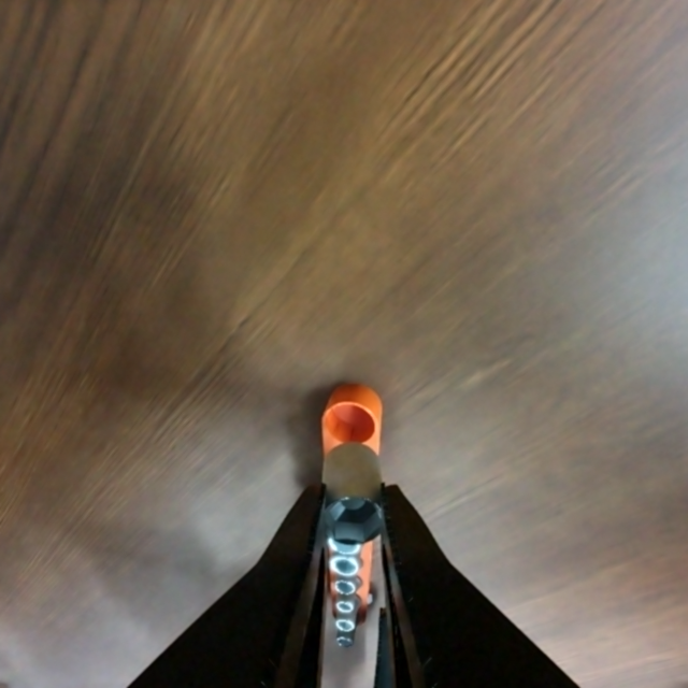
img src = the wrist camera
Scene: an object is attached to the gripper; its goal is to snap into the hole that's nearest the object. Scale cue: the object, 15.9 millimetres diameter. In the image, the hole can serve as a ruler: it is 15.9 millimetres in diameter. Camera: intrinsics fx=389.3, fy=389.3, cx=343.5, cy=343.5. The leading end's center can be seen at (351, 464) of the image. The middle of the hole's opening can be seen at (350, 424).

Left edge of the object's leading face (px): (324, 459)
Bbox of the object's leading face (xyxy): [323, 440, 379, 486]
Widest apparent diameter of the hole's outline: 50 px
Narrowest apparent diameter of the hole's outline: 39 px
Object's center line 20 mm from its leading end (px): (353, 520)
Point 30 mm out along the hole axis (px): (330, 498)
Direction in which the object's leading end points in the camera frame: [0.00, -0.37, 0.93]
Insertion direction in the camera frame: [0.18, -0.44, 0.88]
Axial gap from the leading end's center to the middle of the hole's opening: 0.0177 m
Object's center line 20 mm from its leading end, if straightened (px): (338, 524)
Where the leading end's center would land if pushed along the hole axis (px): (360, 424)
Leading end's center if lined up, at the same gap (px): (339, 464)
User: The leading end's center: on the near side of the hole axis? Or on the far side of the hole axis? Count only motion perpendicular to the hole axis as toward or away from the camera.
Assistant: Near side
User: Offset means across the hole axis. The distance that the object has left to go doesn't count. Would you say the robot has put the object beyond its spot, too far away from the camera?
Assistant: No
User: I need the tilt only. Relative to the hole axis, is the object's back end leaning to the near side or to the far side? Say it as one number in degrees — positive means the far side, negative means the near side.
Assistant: -7.2
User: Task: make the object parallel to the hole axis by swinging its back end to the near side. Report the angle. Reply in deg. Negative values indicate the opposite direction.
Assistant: -7.2
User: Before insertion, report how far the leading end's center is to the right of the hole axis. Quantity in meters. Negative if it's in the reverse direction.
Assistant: 0.0033
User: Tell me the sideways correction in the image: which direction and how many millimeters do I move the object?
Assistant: Left, 3.3 mm
